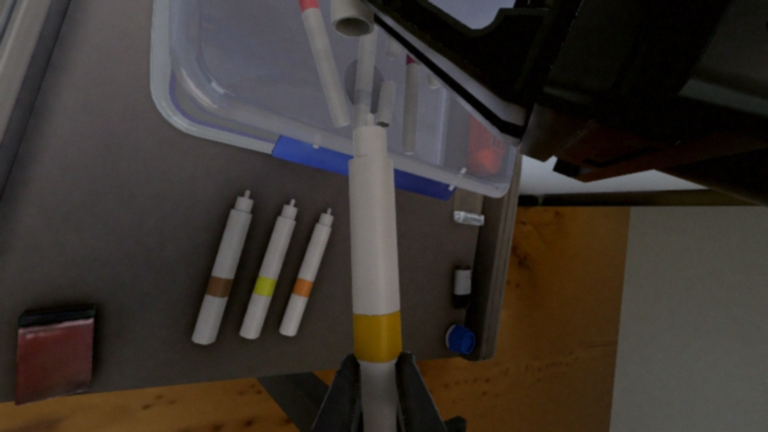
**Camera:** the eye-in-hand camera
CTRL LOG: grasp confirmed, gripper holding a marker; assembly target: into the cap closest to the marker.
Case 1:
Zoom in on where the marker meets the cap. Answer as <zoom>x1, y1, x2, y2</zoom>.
<zoom>240, 0, 600, 360</zoom>
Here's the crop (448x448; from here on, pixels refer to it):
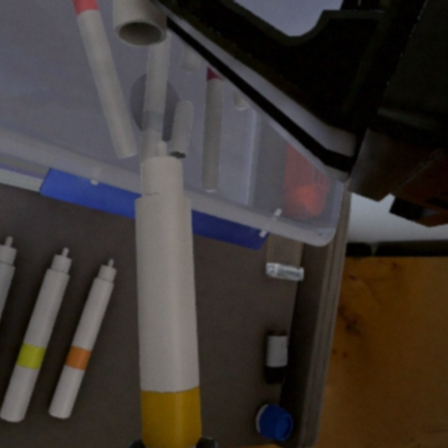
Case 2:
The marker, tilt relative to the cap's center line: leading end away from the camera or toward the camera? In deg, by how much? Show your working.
If it were straight, the marker would be seen about 75° from end-on
It's seen about 65° from end-on
Its rear end leans 75 - 65 = 10° toward the camera, so its leading end points away from the camera
=> away, 10°
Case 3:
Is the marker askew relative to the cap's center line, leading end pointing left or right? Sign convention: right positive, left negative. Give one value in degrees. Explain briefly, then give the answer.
Leading end at x=160, y=140
50 mm back along its center line: x=168, y=342
If it were straight, that would be at x=162, y=337
The difference has a component of 5.1 px right
At about 4.05 px/mm, that's 5.1 / 4.05 = 1.3 mm
Its rear end leans asin(1.3 / 50) = 1° that way, so its leading end points left
=> -1
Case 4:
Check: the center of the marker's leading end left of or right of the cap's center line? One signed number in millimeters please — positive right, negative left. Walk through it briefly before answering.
Leading end at x=160, y=140, cap at x=140, y=34
Gap along the axis ≈ 28.3 mm
Pushed straight in, it lands at x=159, y=24
Its miss has a component of 19.4 px right
Scale that way ≈ 3.96 px/mm
Offset = 19.4 / 3.96 = 4.9 mm
=> 4.9
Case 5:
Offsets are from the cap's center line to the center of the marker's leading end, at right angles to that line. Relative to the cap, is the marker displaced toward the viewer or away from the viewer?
Toward the viewer
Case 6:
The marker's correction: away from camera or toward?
Away from the camera.
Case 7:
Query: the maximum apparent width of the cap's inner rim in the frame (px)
43 px
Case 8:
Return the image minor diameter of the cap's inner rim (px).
23 px
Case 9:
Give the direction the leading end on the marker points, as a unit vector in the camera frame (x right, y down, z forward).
[-0.04, -0.99, 0.12]
